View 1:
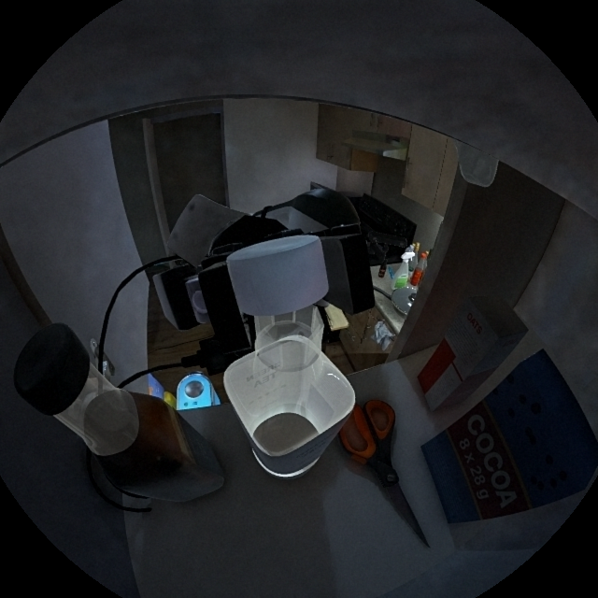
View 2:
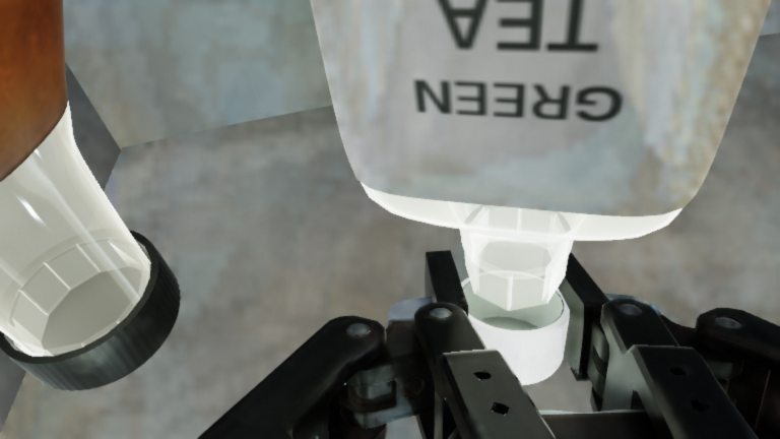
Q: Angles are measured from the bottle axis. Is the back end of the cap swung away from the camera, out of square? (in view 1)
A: Yes

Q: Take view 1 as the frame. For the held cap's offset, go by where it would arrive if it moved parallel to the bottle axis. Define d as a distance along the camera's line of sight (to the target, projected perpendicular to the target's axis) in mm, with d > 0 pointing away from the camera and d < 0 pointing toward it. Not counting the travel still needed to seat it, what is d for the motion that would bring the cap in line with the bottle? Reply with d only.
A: -2.4

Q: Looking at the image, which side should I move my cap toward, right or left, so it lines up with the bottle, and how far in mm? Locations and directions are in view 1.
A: Right, 1.6 mm

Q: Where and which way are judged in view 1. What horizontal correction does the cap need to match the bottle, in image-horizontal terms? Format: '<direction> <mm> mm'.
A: right 1.6 mm

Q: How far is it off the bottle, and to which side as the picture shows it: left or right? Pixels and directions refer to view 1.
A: 1.6 mm to the left

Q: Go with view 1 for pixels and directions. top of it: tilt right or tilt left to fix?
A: right
